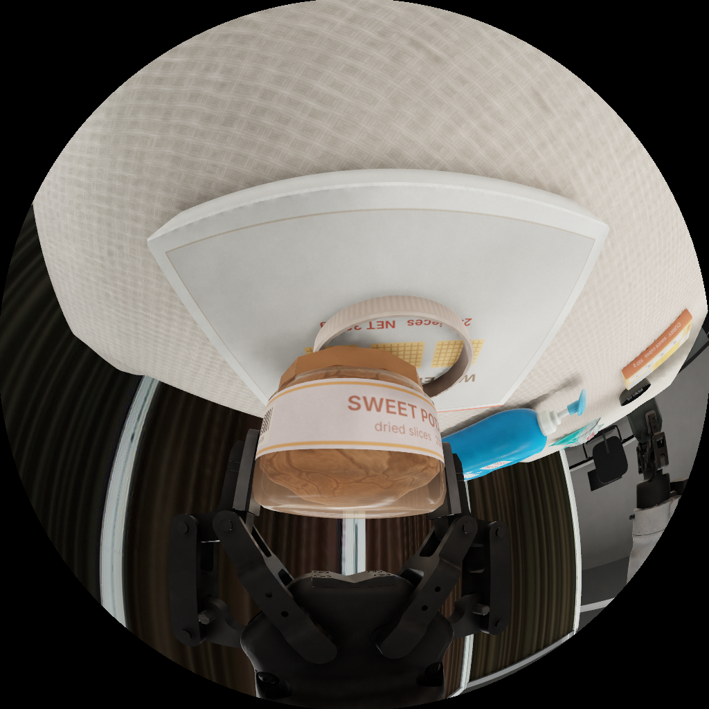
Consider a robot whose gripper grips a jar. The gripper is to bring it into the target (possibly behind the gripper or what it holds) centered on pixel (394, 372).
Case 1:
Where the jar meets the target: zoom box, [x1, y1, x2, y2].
[230, 200, 560, 530]
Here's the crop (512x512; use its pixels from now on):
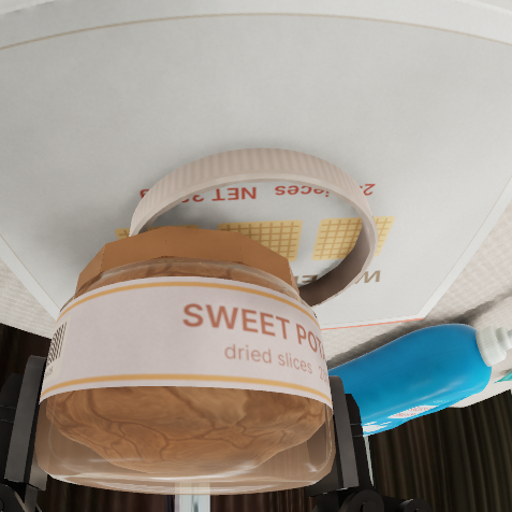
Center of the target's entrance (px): (254, 268)
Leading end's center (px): (188, 300)
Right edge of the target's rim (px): (366, 262)
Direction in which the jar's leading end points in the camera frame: [0.01, -0.76, 0.65]
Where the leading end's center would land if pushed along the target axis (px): (188, 287)
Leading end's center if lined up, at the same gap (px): (255, 281)

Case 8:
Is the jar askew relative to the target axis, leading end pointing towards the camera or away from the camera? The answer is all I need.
Away

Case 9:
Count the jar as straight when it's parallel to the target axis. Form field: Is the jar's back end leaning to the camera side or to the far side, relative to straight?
The back end leans 2.5° to the camera side.

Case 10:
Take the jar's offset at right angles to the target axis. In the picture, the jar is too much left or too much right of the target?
Too much left

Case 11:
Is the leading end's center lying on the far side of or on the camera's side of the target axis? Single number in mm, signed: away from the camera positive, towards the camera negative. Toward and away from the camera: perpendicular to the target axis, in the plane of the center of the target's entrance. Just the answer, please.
10.9

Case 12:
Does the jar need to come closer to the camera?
Yes.
